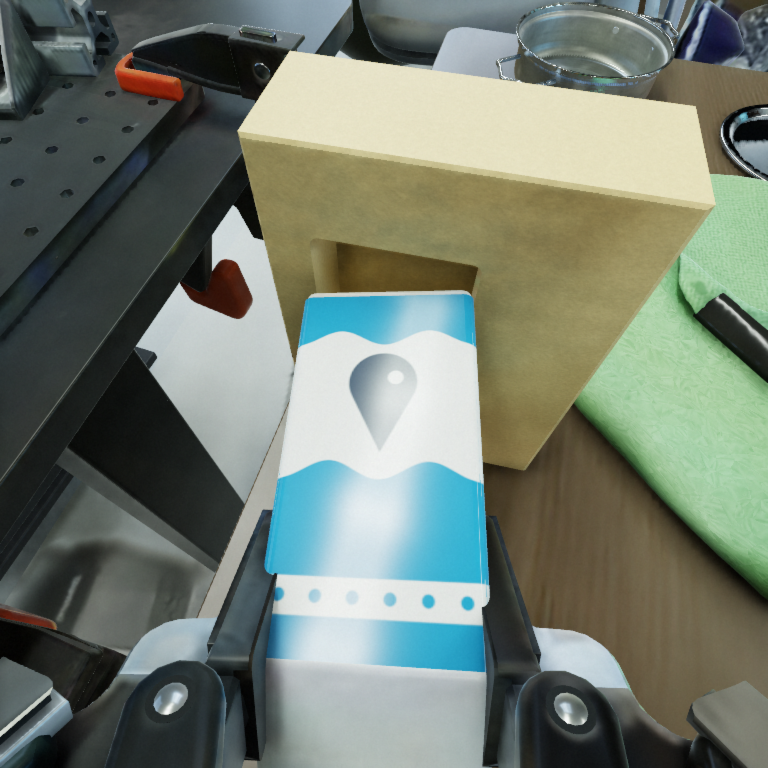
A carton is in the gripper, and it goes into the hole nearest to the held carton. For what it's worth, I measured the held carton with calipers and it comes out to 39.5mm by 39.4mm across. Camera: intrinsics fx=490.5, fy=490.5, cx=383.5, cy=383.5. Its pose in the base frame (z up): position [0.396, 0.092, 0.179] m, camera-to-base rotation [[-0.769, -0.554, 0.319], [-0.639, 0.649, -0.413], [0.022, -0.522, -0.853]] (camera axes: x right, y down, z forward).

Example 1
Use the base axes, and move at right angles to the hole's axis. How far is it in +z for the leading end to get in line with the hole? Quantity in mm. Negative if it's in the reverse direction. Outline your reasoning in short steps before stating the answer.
Move right ≈ -2.4 mm, along [-0.88, -0.45, -0.13]
Move away from the camera ≈ -5.9 mm, along [0.11, 0.06, -0.99]
z: -2.4 × -0.13 + -5.9 × -0.99 = 6.2 mm
Final answer: 6.2
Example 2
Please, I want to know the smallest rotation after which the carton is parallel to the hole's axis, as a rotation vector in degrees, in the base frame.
[1, 1, -10]
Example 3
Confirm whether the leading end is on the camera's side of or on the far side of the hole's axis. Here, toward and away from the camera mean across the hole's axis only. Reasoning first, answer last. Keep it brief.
Leading end at (394, 336), hole at (391, 310)
Gap along the axis ≈ 3.6 mm
Pushed straight in, it lands at (396, 326)
Its miss has a component of 14.2 px away from the camera
Scale that way ≈ 2.39 px/mm
Offset = 14.2 / 2.39 = 5.9 mm
Final answer: Far side
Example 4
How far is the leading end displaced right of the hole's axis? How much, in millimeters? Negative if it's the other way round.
2.4
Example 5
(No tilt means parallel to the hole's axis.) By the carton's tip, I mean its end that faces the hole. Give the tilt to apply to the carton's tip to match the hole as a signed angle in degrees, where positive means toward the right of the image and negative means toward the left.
+10°
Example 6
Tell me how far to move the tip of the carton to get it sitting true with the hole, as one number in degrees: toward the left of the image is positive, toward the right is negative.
-10°
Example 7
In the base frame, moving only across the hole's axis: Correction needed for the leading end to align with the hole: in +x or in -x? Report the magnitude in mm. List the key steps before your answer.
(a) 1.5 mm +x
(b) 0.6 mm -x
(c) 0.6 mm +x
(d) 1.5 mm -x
Move right ≈ -2.4 mm, along [-0.88, -0.45, -0.13]
Move away from the camera ≈ -5.9 mm, along [0.11, 0.06, -0.99]
x: -2.4 × -0.88 + -5.9 × 0.11 = 1.5 mm
Final answer: a
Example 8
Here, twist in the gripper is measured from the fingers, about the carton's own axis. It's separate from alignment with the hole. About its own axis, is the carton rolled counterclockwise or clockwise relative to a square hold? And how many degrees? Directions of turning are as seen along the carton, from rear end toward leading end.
6° counterclockwise
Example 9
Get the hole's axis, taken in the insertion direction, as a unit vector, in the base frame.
[0.46, -0.89, 0.00]
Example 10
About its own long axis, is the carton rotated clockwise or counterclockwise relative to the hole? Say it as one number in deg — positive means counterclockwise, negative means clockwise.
7
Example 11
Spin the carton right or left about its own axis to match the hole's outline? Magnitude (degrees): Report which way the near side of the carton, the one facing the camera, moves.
7° right
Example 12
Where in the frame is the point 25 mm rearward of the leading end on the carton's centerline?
(390, 421)
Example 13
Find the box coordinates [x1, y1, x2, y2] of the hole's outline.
[308, 236, 484, 367]
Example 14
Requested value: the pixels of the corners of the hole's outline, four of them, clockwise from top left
(308, 236), (484, 267), (457, 367), (323, 341)
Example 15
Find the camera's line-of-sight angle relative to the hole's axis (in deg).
51
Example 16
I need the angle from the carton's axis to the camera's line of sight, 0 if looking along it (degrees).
54
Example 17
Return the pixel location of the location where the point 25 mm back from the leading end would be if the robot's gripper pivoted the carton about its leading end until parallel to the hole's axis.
(372, 418)
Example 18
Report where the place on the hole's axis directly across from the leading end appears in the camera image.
(388, 320)
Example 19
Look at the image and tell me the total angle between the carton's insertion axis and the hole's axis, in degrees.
10
